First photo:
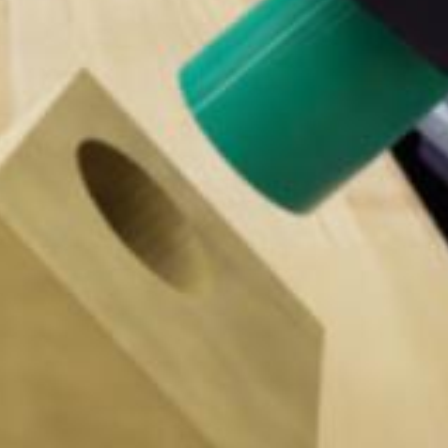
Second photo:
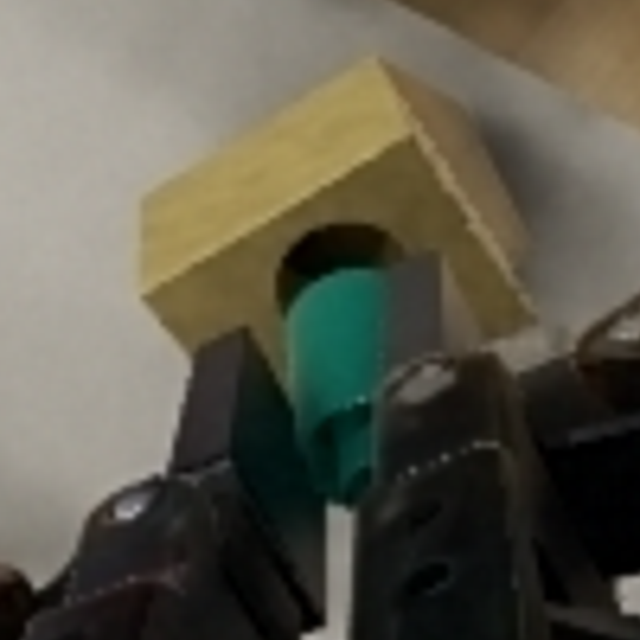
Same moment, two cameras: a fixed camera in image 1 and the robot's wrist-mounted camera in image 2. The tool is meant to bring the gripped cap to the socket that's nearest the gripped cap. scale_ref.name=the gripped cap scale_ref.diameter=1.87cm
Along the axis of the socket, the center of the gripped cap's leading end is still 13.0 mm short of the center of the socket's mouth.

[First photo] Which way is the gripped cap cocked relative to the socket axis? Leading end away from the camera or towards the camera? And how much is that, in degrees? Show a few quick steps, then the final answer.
If it were straight, the gripped cap would be seen about 76° from end-on
It's seen about 72° from end-on
Its rear end leans 76 - 72 = 4° towards the camera, so its leading end points away from the camera
=> 4° away
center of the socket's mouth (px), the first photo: (145, 215)
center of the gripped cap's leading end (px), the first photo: (247, 138)
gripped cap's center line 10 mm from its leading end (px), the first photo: (326, 71)
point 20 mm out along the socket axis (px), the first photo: (301, 89)
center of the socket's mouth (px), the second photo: (344, 285)
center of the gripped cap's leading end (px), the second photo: (357, 331)
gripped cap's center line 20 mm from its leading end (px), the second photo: (367, 411)
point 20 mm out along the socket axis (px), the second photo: (363, 354)
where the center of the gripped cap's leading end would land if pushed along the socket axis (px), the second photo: (345, 287)
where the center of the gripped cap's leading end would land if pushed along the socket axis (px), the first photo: (148, 219)
